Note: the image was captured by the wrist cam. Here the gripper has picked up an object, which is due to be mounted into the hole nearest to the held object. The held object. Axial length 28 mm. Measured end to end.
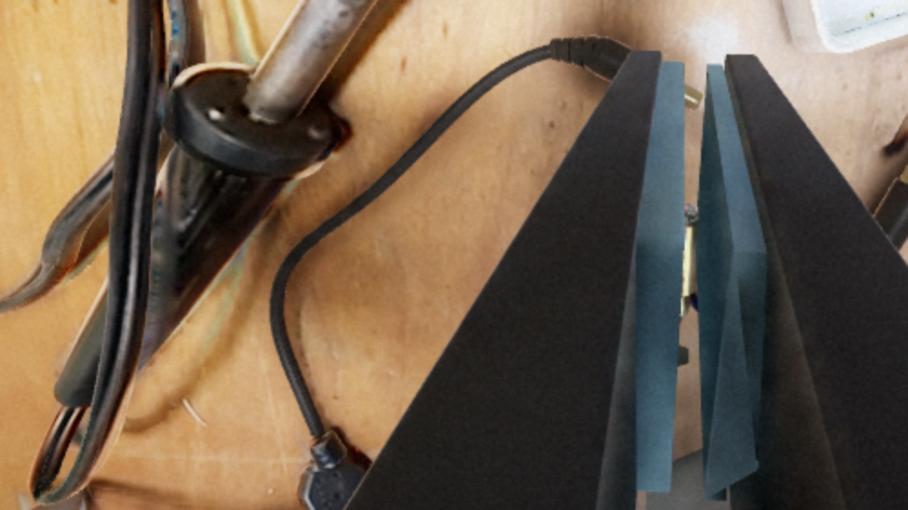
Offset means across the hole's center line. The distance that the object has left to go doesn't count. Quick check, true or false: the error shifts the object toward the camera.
False

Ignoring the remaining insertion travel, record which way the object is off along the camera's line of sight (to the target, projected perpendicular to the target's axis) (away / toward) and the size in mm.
Away, 5.9 mm

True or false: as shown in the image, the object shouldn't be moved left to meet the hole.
False

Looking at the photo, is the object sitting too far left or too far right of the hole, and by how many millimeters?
Too far right, 1.6 mm

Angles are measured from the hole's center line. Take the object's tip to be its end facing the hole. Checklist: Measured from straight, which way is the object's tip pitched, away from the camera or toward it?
The tip is pitched 26° away from the camera.
